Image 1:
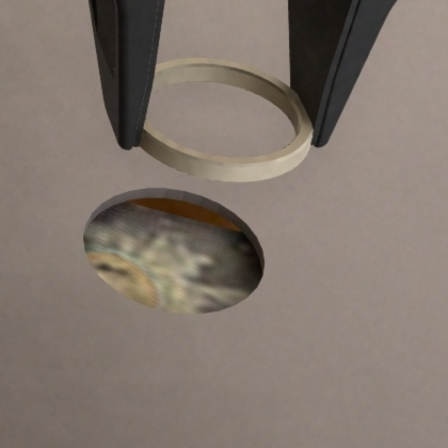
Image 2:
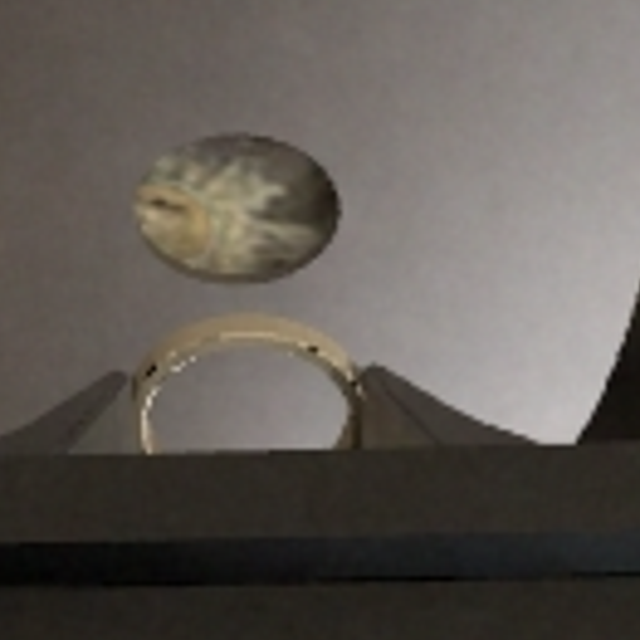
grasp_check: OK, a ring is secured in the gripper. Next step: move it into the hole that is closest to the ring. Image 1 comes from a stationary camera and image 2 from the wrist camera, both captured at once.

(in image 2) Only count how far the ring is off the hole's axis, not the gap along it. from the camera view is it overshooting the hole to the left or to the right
to the right

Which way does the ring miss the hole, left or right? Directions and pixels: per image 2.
right

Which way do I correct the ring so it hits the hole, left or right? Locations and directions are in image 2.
left

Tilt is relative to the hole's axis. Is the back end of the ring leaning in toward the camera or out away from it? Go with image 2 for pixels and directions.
toward

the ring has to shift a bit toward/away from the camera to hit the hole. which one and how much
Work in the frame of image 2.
toward, 2.7 mm

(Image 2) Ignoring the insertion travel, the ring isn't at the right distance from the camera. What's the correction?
Bring it closer to the camera.
